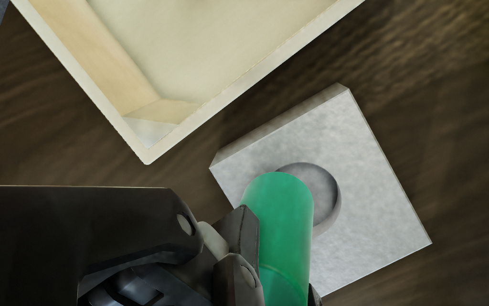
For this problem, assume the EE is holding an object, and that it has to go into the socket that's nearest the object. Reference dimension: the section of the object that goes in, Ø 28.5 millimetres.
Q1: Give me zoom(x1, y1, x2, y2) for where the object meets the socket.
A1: zoom(160, 76, 390, 306)
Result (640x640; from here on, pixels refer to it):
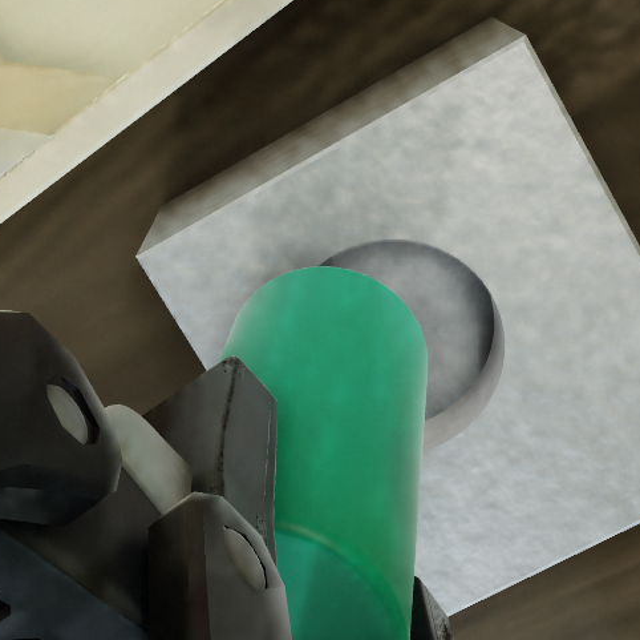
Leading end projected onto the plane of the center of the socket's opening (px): (326, 335)
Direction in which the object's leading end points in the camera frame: [0.18, -0.35, 0.92]
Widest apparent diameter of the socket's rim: 228 px
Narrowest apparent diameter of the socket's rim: 215 px
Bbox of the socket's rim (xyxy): [277, 239, 504, 456]
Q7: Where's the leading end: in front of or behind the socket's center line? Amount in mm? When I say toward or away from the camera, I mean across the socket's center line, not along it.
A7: 3 mm in front
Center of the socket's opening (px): (390, 350)
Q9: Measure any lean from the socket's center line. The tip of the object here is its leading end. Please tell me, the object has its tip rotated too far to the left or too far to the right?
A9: Too far to the right.
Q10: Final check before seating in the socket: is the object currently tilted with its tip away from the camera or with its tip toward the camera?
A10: It is tilted with its tip 6.2° toward the camera.
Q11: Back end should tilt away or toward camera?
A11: toward
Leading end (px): (327, 356)
